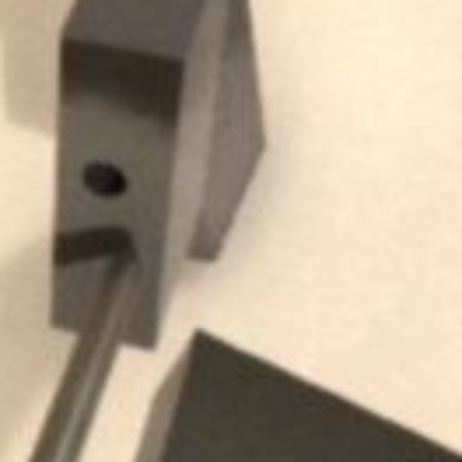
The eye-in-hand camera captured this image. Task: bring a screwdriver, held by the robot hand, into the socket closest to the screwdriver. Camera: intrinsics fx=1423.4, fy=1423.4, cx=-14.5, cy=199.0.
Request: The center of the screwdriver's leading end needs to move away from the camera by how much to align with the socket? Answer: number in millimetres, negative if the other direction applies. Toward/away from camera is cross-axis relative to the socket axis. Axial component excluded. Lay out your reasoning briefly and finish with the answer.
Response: Leading end at (135, 242), socket at (104, 180)
Gap along the axis ≈ 2.0 mm
Pushed straight in, it lands at (139, 233)
Its miss has a component of 37.2 px further from the camera
Scale that way ≈ 5.18 px/mm
Offset = 37.2 / 5.18 = 7.2 mm
So: -7.2

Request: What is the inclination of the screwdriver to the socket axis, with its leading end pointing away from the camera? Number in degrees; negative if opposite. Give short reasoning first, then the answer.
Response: If it were straight, the screwdriver would be seen about 45° from end-on
It's seen about 43° from end-on
Its rear end leans 45 - 43 = 2° nearer to the camera, so its leading end points further from the camera
So: 2
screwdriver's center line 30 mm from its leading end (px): (77, 396)
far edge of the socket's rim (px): (98, 195)
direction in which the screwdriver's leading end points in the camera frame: [0.32, -0.62, 0.72]
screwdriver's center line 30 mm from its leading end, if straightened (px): (78, 399)
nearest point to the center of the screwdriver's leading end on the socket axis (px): (100, 189)
